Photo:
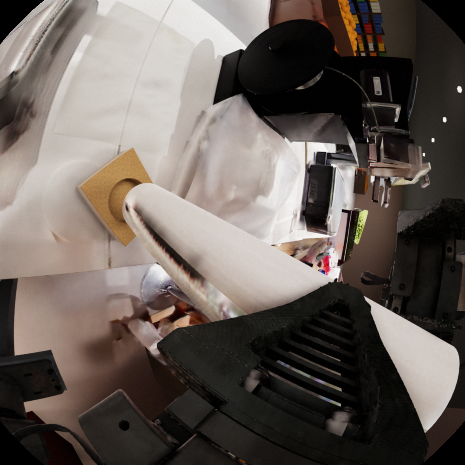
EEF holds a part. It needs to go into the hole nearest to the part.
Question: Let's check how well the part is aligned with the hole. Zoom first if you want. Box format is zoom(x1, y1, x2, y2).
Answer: zoom(70, 100, 350, 380)
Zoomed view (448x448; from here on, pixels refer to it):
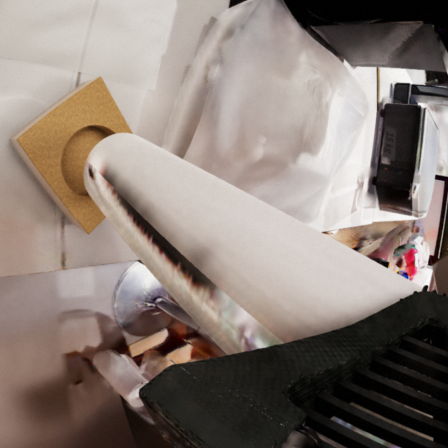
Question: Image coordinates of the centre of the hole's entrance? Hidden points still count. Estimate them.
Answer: [94, 162]
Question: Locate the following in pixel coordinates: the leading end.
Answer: [120, 171]
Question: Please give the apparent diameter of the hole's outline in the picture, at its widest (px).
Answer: 74
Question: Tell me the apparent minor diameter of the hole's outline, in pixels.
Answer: 65
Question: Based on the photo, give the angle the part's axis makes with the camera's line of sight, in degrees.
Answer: 26.1
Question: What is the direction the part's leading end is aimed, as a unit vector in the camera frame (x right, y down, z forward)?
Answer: [-0.67, -0.38, 0.64]
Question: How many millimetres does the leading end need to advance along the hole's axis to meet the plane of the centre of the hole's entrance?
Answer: 38 mm
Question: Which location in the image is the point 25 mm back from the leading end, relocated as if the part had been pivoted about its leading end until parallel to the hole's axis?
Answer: [136, 174]
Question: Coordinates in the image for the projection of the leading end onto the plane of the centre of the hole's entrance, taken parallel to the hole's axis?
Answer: [100, 167]
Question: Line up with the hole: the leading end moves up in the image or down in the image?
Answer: up
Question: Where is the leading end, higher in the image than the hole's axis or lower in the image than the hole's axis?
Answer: lower
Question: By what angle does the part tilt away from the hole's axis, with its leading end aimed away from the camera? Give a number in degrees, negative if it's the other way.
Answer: 5.5
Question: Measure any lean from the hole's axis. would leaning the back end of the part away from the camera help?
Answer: yes
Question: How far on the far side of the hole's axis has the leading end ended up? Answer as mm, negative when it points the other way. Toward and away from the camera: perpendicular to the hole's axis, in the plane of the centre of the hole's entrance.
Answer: 7
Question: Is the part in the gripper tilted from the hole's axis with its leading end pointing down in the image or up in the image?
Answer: up
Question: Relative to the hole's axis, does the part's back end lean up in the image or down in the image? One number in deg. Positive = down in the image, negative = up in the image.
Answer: 12.0
